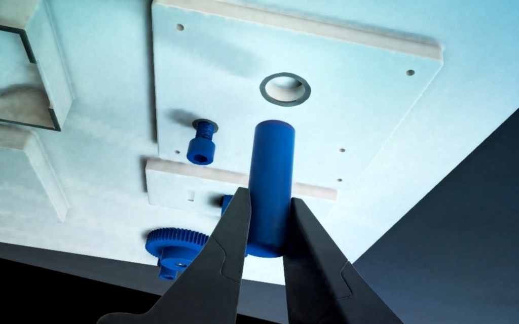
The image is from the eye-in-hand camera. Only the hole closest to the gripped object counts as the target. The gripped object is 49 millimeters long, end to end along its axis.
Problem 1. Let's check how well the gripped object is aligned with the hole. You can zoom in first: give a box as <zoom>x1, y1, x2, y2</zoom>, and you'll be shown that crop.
<zoom>160, 0, 450, 290</zoom>
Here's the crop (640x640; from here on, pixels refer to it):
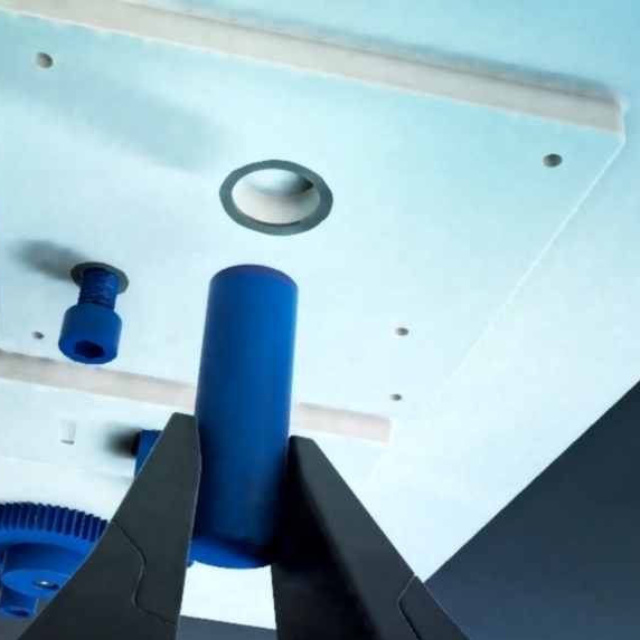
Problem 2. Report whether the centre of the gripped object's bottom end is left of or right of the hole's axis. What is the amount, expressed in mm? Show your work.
Leading end at (254, 287), hole at (275, 199)
Gap along the axis ≈ 23.6 mm
Pushed straight in, it lands at (264, 186)
Its miss has a component of 12.3 px left
Scale that way ≈ 5.23 px/mm
Offset = 12.3 / 5.23 = 2.4 mm
Answer: Left, 2.4 mm
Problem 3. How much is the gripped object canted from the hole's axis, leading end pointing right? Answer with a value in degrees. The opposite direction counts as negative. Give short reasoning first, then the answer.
Leading end at (254, 287)
30 mm back along its center line: (239, 440)
If it were straight, that would be at (238, 437)
The difference has a component of 1.1 px right
At about 6.11 px/mm, that's 1.1 / 6.11 = 0.2 mm
Its tail end leans asin(0.2 / 30) = 0° that way
Answer: 0
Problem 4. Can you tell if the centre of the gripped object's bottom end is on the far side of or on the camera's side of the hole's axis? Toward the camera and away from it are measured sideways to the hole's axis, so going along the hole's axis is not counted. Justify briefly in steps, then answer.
Leading end at (254, 287), hole at (275, 199)
Gap along the axis ≈ 23.6 mm
Pushed straight in, it lands at (264, 186)
Its miss has a component of 11.5 px towards the camera
Scale that way ≈ 3.43 px/mm
Offset = 11.5 / 3.43 = 3.4 mm
Answer: Camera's side
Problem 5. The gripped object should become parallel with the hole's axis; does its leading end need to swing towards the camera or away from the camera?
Away
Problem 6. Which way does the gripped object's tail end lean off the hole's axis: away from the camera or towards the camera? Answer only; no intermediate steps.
Away
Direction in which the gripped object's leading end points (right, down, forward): [0.10, -0.87, 0.48]
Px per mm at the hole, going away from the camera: 3.4
